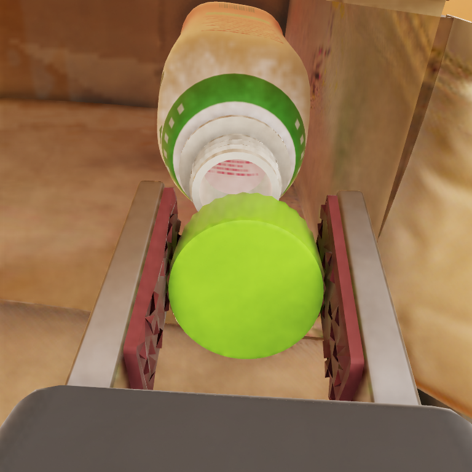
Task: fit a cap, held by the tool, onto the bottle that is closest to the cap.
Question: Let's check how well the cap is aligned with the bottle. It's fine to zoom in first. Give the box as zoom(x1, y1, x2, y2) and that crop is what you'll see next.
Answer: zoom(100, 100, 360, 360)
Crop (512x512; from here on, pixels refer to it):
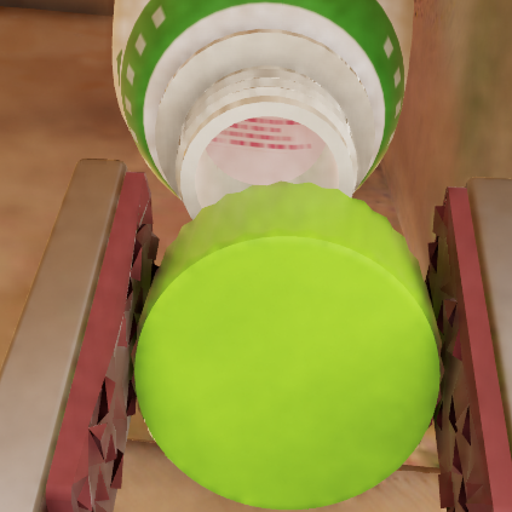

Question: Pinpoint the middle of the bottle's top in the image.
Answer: (267, 183)

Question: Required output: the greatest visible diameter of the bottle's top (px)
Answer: 174 px

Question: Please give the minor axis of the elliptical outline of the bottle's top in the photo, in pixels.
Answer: 153 px

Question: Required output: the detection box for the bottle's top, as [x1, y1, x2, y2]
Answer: [181, 102, 353, 256]

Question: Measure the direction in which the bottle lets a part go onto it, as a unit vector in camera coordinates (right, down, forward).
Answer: [-0.02, -0.54, 0.84]

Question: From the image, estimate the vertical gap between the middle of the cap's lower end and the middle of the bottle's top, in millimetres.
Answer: 32.5 mm

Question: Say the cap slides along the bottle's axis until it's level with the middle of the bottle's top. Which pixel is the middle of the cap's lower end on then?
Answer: (279, 183)

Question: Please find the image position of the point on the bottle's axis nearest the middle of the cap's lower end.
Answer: (272, 315)

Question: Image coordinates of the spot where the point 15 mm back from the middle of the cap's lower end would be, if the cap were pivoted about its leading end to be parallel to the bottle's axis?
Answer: (294, 403)

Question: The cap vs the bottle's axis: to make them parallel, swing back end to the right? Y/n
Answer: yes

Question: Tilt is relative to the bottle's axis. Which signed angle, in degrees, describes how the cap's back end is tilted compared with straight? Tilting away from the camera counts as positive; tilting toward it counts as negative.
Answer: -12.3°

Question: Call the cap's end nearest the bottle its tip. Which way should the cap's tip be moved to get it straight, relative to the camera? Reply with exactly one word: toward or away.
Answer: toward

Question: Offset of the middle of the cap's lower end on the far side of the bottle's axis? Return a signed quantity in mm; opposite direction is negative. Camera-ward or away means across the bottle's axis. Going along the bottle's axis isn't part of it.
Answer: +0.2

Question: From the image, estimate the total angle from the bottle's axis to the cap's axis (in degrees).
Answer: 12.6°
